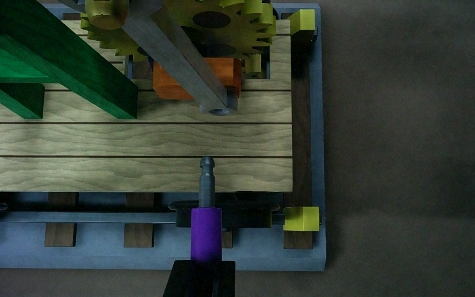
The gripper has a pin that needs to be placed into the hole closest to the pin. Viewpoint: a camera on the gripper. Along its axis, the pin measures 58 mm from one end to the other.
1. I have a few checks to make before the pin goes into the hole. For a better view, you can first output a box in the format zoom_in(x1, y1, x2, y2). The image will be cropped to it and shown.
zoom_in(130, 70, 300, 240)
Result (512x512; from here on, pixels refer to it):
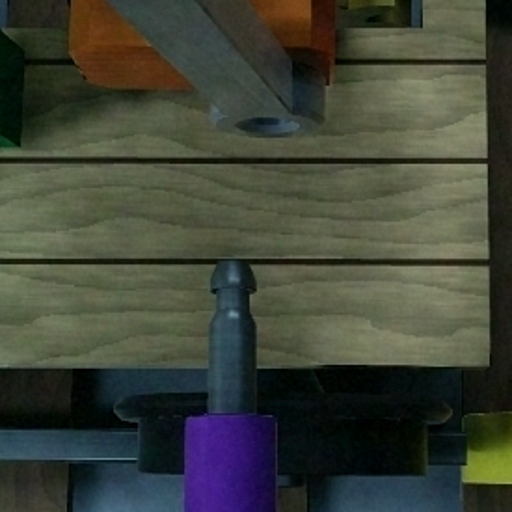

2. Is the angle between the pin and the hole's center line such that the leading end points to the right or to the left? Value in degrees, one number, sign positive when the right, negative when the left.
0

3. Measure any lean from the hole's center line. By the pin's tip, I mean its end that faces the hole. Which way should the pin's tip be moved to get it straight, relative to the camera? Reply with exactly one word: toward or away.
toward

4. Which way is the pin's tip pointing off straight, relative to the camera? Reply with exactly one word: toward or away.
away

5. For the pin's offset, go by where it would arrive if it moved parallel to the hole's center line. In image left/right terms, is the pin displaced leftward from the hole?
Yes

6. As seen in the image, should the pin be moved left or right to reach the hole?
Right

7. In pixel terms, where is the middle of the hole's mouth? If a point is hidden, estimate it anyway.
[267, 125]

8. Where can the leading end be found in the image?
[233, 262]

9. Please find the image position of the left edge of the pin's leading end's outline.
[212, 262]

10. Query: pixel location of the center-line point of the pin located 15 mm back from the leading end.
[232, 380]

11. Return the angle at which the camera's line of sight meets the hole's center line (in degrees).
76 degrees

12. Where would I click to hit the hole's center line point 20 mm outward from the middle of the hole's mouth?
[265, 278]

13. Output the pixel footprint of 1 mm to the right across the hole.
7.7

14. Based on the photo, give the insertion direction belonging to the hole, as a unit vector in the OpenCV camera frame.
[0.00, -0.99, 0.15]

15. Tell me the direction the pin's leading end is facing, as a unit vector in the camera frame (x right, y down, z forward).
[-0.01, -0.97, 0.24]

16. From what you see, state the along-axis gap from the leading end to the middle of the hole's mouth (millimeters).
18 mm

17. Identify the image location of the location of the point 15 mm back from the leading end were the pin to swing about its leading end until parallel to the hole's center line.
[231, 381]

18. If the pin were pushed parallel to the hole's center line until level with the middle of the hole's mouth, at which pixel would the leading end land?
[235, 124]
